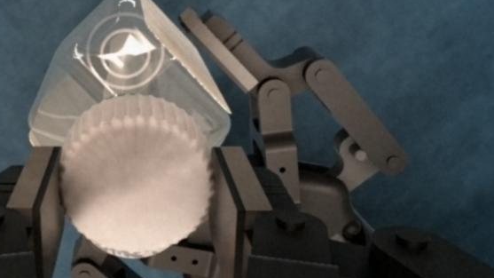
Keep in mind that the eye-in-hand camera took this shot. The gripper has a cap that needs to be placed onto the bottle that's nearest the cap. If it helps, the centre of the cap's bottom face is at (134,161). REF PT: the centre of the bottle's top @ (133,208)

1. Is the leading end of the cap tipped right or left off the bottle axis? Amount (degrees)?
right, 1°

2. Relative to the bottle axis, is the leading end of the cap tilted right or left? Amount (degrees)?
right, 1°

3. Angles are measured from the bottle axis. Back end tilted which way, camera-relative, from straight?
Away from the camera.

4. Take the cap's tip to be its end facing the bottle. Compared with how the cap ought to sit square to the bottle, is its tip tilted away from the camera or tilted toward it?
Toward it

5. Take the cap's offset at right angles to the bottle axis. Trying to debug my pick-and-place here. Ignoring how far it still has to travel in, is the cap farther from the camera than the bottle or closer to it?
Closer

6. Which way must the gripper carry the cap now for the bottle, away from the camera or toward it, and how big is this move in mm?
Away from the camera, 18 mm.

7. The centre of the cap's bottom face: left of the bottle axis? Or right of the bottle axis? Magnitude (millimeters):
right, 1 mm

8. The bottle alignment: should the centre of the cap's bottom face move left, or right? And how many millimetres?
left, 1 mm

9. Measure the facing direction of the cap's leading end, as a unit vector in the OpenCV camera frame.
[0.05, -0.40, 0.92]

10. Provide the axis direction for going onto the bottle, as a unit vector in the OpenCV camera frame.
[0.04, -0.30, 0.95]

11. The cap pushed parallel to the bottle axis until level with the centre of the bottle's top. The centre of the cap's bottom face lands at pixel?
(134,147)

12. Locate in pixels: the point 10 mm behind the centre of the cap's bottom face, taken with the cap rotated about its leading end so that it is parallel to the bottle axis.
(135,177)
